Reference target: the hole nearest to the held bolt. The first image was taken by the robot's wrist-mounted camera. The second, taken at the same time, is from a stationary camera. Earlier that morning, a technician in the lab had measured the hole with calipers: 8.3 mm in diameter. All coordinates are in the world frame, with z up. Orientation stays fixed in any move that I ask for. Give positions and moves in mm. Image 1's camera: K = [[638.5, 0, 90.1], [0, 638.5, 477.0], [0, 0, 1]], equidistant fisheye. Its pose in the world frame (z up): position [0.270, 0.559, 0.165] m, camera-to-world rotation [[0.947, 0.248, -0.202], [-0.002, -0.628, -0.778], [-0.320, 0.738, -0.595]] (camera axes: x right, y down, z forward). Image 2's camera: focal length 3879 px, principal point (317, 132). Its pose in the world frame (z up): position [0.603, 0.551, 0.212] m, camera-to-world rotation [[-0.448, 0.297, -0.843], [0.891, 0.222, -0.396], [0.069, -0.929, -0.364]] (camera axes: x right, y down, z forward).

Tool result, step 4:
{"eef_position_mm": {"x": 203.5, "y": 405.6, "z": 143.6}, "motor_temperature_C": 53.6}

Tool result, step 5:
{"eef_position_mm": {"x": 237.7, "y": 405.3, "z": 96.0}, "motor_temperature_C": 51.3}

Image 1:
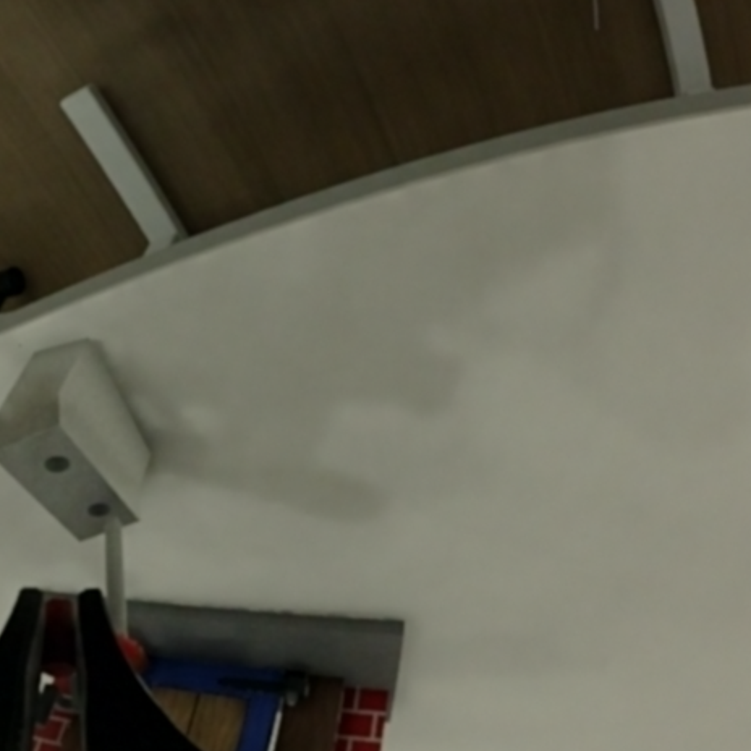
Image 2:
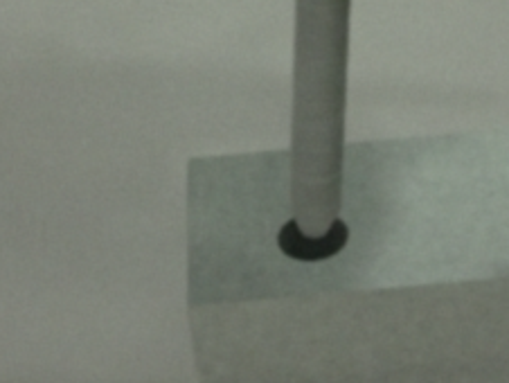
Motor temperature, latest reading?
51.3 C

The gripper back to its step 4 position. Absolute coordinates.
{"x": 203.5, "y": 405.6, "z": 143.6}
